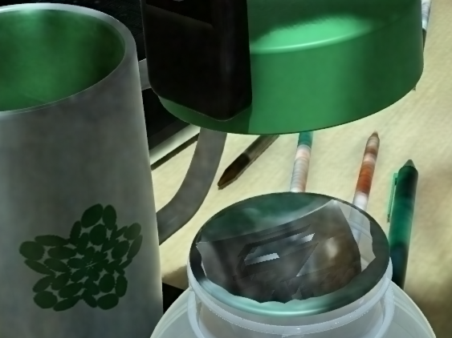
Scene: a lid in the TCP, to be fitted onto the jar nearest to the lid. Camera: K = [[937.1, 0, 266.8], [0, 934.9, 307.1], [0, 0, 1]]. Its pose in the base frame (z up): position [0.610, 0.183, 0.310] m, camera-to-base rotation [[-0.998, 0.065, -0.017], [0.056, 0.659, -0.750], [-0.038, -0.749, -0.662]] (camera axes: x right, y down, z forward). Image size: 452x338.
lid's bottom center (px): (289,73)
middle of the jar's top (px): (289,246)
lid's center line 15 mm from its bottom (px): (282,8)
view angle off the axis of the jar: 52 degrees
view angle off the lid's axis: 66 degrees
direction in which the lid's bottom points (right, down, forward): [0.10, 0.79, 0.61]
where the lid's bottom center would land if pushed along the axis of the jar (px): (292,207)

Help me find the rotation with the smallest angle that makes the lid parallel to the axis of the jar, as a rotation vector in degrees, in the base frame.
[-4, -4, 0]

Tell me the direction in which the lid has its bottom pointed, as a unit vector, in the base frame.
[-0.06, 0.07, -1.00]

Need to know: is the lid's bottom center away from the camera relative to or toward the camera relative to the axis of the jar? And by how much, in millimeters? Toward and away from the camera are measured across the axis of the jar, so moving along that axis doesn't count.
away, 16 mm

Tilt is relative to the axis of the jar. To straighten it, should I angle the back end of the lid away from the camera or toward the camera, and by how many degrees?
Toward the camera, 4 degrees

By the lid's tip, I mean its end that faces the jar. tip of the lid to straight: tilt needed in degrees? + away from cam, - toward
+4°

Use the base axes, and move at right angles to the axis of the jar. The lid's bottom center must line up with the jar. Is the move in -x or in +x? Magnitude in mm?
+x, 2 mm

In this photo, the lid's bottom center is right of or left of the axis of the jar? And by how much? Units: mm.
right, 1 mm

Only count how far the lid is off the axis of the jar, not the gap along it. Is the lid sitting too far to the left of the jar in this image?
No

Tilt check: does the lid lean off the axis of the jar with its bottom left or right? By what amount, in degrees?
right, 4 degrees

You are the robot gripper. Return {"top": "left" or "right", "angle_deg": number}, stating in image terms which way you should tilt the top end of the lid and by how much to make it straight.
{"top": "right", "angle_deg": 4}
